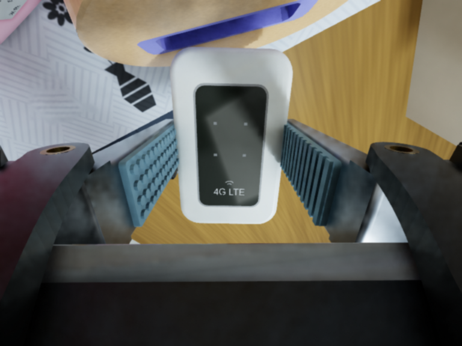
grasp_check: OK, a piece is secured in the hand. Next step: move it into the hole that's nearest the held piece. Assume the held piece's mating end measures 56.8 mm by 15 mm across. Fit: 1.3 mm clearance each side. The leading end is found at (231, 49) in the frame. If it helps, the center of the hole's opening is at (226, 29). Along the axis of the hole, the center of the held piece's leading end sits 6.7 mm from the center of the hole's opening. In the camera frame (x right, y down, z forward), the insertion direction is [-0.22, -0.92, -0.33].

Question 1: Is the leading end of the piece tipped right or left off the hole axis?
right

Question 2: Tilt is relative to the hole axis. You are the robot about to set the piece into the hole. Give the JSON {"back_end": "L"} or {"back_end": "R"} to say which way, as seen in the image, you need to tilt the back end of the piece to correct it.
{"back_end": "R"}

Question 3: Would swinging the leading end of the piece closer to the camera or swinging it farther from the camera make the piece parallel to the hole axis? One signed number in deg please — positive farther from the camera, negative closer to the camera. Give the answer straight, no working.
1

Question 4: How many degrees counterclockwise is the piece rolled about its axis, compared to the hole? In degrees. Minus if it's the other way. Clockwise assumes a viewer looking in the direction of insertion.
2

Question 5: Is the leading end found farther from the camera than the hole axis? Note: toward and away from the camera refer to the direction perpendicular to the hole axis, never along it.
yes

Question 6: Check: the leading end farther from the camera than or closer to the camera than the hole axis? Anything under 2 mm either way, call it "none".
farther
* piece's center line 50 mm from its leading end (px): (229, 153)
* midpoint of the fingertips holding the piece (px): (229, 140)
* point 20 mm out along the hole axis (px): (236, 79)
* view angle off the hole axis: 74°
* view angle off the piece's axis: 79°
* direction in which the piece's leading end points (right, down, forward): [0.02, -0.93, -0.36]
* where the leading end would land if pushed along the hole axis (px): (228, 33)
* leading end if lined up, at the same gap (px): (230, 47)
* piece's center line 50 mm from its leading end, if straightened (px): (251, 152)
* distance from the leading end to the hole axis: 0.58 cm
